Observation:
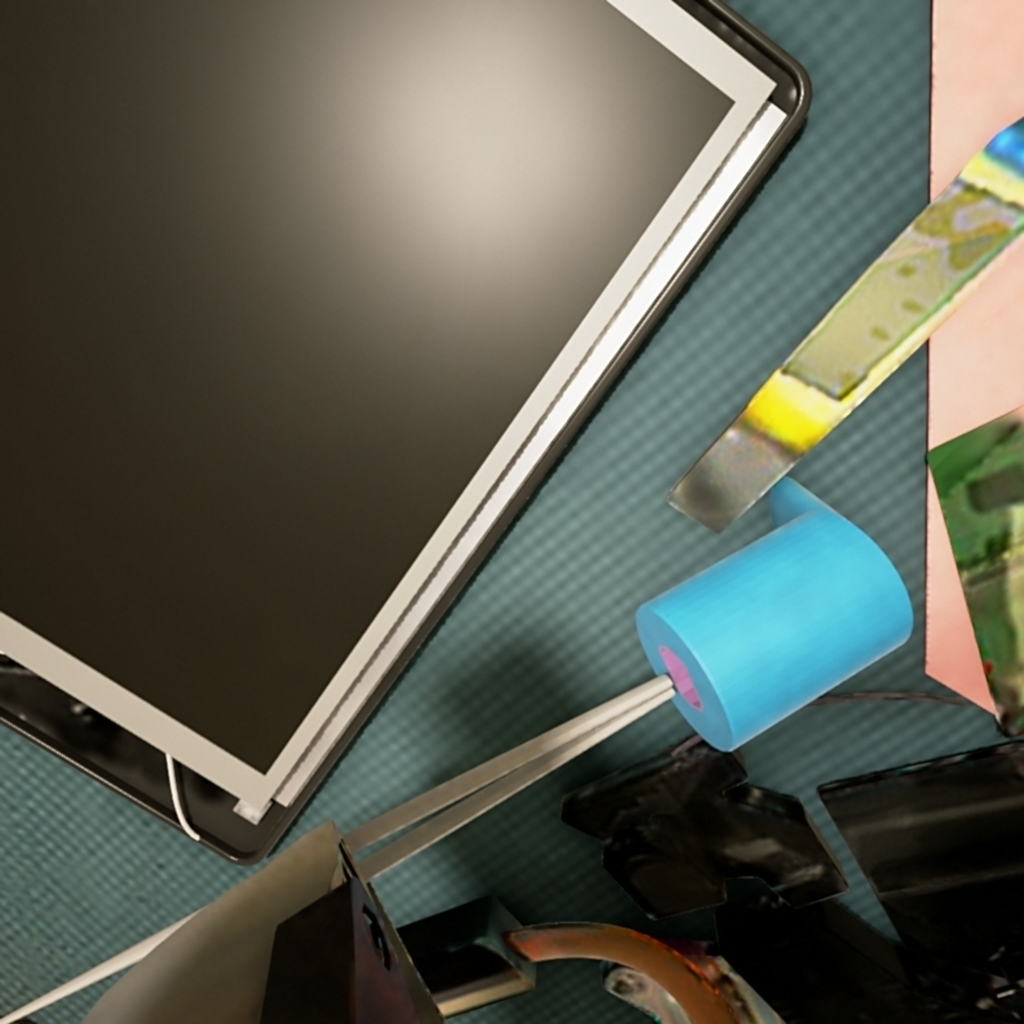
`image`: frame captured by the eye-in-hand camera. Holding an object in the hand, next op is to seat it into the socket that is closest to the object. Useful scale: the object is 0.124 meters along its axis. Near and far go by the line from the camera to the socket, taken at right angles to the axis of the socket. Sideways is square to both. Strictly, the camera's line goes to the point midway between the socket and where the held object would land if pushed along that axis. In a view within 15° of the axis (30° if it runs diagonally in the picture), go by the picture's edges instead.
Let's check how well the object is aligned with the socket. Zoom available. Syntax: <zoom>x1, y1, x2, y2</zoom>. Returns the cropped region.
<zoom>440, 580, 710, 850</zoom>
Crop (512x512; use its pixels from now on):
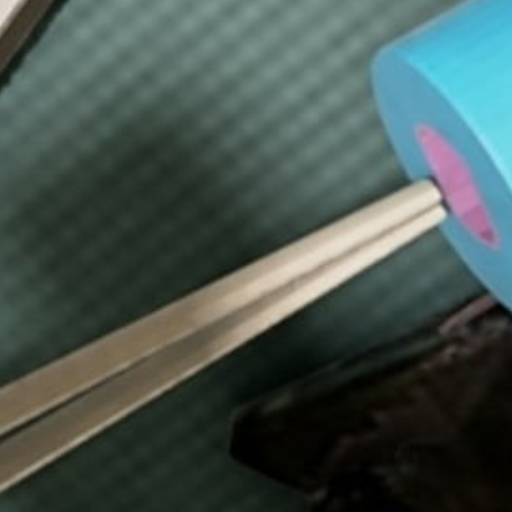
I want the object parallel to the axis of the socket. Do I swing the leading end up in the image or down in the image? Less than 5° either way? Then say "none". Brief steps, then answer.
Leading end at [435, 197]
30 mm back along its center line: [136, 365]
If it were straight, that would be at [139, 372]
The difference has a component of 8.8 px up in the image
At about 12.43 px/mm, that's 8.8 / 12.43 = 0.7 mm
Its rear end leans asin(0.7 / 30) = 1° that way, so its leading end points down in the image
Answer: none
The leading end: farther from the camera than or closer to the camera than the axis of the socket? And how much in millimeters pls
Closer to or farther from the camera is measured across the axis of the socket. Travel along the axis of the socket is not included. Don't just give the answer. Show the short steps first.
Leading end at [435, 197], socket at [456, 186]
Gap along the axis ≈ 3.5 mm
Pushed straight in, it lands at [468, 178]
Its miss has a component of 14.5 px closer to the camera
Scale that way ≈ 3.01 px/mm
Offset = 14.5 / 3.01 = 4.8 mm
Answer: Closer, 4.8 mm
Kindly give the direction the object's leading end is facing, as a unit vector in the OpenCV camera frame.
[0.89, -0.43, 0.18]
